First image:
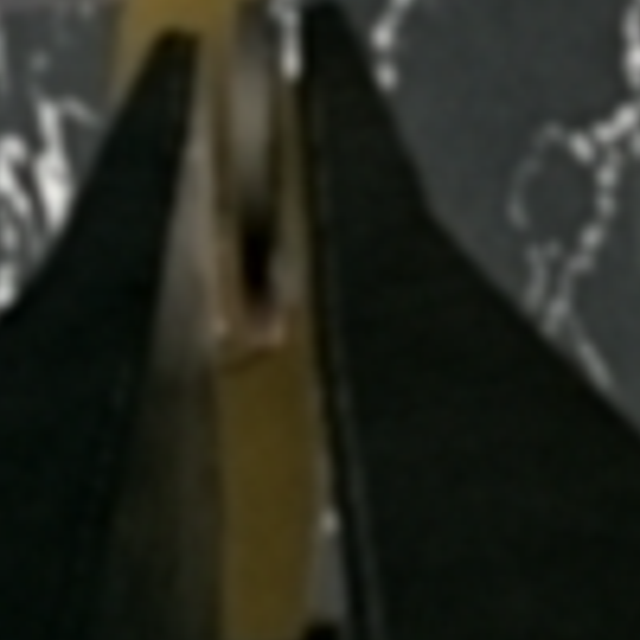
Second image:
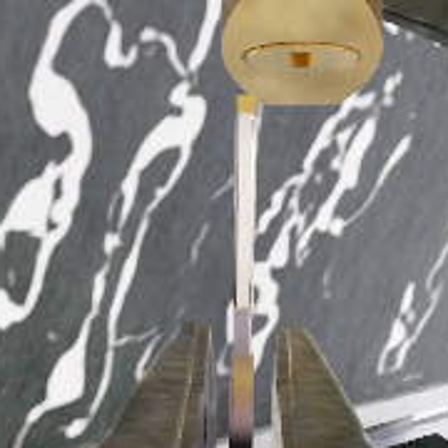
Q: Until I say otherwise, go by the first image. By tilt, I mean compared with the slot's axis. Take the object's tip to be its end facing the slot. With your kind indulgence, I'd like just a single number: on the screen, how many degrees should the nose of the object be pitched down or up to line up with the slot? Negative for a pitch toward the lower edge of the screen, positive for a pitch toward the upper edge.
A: +9°
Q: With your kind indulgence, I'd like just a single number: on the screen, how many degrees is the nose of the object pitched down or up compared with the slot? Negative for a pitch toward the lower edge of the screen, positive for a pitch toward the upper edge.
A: -9°
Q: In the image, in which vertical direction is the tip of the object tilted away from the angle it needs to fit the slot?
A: Down
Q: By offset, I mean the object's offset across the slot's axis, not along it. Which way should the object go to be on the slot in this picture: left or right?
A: left
